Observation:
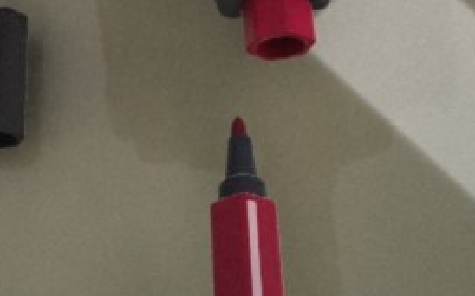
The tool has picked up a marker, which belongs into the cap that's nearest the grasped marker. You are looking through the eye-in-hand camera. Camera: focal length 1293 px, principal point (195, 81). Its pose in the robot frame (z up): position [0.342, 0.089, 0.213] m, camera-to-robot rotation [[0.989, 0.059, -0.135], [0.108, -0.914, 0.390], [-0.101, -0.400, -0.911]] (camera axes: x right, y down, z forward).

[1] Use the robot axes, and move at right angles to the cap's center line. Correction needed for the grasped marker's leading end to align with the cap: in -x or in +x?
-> +x
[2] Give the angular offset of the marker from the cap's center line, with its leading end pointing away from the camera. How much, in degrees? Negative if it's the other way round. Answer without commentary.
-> 16
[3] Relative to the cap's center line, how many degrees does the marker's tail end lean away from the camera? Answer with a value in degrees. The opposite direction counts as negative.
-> -16
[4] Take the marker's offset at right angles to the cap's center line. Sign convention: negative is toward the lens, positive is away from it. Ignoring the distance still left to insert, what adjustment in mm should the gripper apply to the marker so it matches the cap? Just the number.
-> 4.2
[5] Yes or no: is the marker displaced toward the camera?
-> Yes
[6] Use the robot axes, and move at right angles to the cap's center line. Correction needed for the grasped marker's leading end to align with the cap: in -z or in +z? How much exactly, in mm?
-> -z, 4.3 mm
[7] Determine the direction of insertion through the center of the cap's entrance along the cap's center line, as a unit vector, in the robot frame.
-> [-0.17, 0.98, 0.03]
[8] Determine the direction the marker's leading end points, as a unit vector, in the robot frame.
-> [-0.16, 0.96, -0.25]
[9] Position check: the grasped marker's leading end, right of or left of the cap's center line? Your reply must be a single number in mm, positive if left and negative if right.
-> 7.9
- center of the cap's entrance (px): (280, 47)
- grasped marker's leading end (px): (237, 116)
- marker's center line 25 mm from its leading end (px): (246, 254)
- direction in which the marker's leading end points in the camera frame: [-0.03, -0.79, 0.62]
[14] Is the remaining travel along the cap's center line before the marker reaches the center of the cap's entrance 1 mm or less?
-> no
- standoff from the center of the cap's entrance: 13.0 mm
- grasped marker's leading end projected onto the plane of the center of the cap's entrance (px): (231, 41)
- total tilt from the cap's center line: 16°
